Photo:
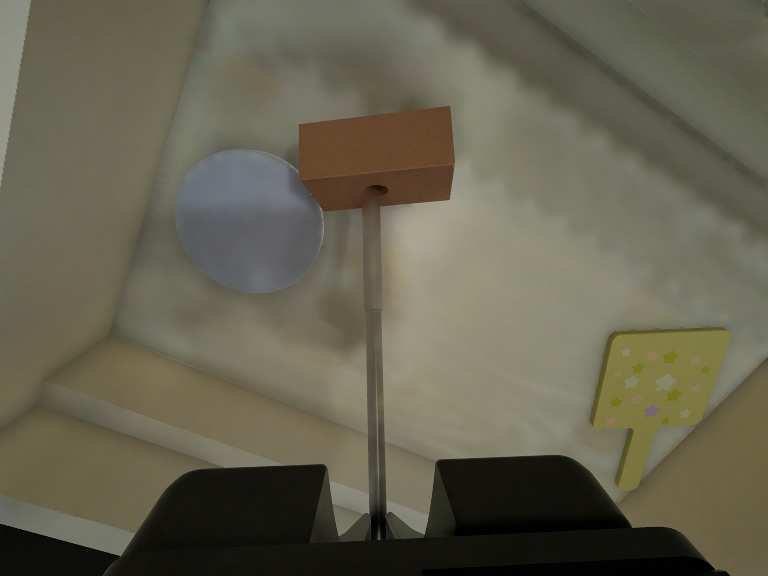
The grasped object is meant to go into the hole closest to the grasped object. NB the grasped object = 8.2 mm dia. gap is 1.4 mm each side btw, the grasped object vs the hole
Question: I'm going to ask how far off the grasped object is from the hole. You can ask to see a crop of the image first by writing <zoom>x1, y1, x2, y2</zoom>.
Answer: <zoom>320, 170, 450, 300</zoom>
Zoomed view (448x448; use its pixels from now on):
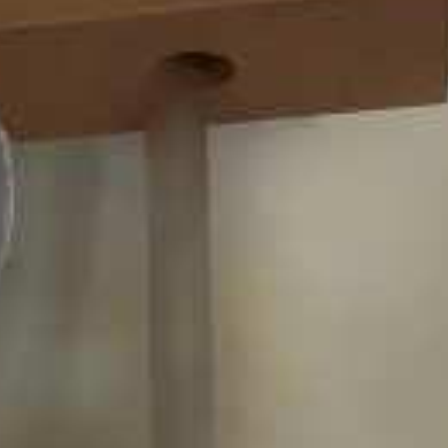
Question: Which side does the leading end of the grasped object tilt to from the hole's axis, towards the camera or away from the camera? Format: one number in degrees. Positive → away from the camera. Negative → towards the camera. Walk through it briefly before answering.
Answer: Leading end at (175, 113)
30 mm back along its center line: (180, 332)
If it were straight, that would be at (184, 332)
The difference has a component of 0.3 px towards the camera
At about 1.81 px/mm, that's 0.3 / 1.81 = 0.2 mm
Its tail end leans asin(0.2 / 30) = 0° that way
So: 0
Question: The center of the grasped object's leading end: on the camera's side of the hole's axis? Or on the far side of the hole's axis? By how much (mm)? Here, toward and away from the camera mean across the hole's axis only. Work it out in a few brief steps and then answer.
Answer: Leading end at (175, 113), hole at (192, 71)
Gap along the axis ≈ 3.0 mm
Pushed straight in, it lands at (175, 92)
Its miss has a component of 20.2 px away from the camera
Scale that way ≈ 3.33 px/mm
Offset = 20.2 / 3.33 = 6.1 mm
So: 6.1 mm to the far side
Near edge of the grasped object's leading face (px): (175, 100)
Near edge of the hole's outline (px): (192, 51)
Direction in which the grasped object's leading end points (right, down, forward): [-0.03, -0.98, 0.18]
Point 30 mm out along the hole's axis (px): (201, 297)
